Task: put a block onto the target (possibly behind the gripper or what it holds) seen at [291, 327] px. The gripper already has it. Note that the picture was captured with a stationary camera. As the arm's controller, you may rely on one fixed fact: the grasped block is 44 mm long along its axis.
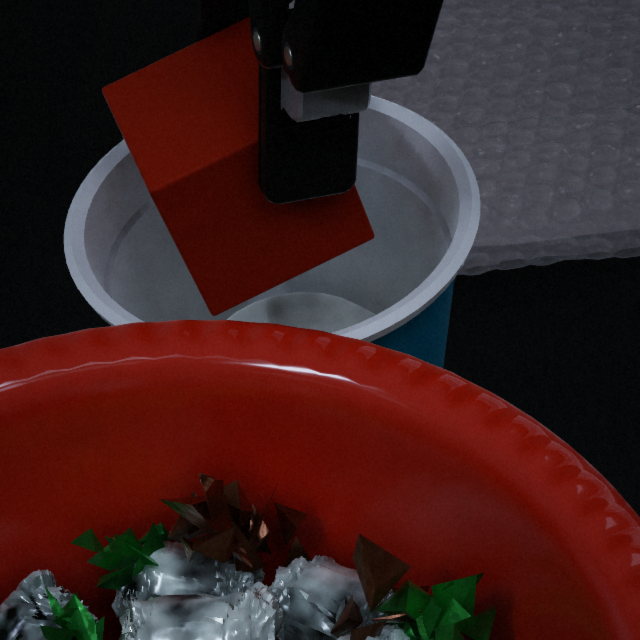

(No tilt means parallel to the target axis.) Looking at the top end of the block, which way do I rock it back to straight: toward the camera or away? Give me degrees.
Away from the camera, 2°
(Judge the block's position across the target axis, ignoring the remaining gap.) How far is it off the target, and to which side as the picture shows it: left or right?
2.6 mm to the left
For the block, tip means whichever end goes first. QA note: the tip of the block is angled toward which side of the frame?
Right
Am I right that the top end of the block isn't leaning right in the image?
Yes
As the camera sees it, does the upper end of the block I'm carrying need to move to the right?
Yes
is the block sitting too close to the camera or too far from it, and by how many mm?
too far from the camera, 5.0 mm
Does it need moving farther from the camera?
No.
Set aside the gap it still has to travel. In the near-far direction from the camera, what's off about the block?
It's too far from the camera.
